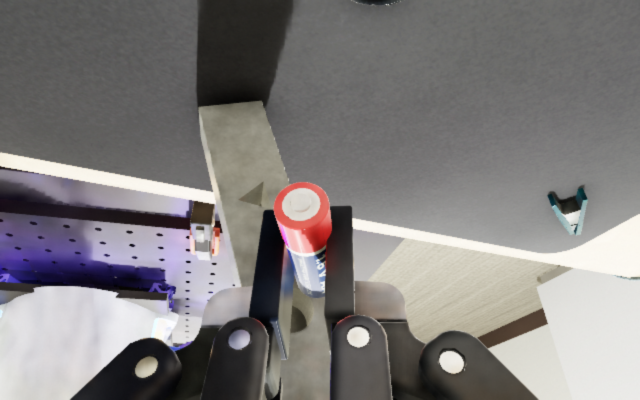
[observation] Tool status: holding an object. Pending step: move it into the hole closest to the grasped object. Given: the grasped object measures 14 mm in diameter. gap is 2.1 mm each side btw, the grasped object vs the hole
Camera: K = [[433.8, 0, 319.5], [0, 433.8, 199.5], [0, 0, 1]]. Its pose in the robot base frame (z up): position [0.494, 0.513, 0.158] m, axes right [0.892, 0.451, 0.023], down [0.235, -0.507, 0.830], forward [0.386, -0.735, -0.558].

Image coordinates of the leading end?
[317, 279]
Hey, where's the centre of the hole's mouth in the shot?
[290, 309]
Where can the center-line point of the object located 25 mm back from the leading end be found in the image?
[310, 247]
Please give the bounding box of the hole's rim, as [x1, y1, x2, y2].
[267, 287, 313, 332]
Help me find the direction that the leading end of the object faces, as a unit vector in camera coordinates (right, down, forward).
[0.08, 0.53, 0.84]
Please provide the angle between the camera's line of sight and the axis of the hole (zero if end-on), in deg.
21
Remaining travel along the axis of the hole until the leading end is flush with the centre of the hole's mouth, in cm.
2.65 cm
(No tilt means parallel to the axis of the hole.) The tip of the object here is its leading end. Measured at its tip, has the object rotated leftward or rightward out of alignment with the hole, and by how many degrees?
Rightward, 13°
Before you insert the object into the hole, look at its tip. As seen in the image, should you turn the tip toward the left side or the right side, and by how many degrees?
The left side, 13 degrees
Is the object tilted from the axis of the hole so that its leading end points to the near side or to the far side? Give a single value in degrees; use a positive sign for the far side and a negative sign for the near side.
6
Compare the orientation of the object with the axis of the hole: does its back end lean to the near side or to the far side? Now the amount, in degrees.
6 deg to the near side
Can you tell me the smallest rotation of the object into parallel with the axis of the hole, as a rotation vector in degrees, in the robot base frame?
[-1, 0, -14]
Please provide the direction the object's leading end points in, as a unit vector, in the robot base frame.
[0.52, -0.85, -0.03]
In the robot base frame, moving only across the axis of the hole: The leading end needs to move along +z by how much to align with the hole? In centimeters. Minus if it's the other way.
0.15
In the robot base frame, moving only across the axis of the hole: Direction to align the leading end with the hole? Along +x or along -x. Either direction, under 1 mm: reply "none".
-x
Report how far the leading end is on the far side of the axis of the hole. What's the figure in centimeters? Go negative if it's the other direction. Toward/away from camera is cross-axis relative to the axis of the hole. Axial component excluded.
0.35
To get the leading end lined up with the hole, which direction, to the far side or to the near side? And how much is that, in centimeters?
0.35 cm to the near side
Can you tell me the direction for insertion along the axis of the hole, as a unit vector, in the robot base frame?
[0.29, -0.96, 0.00]
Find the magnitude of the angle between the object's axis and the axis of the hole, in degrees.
14
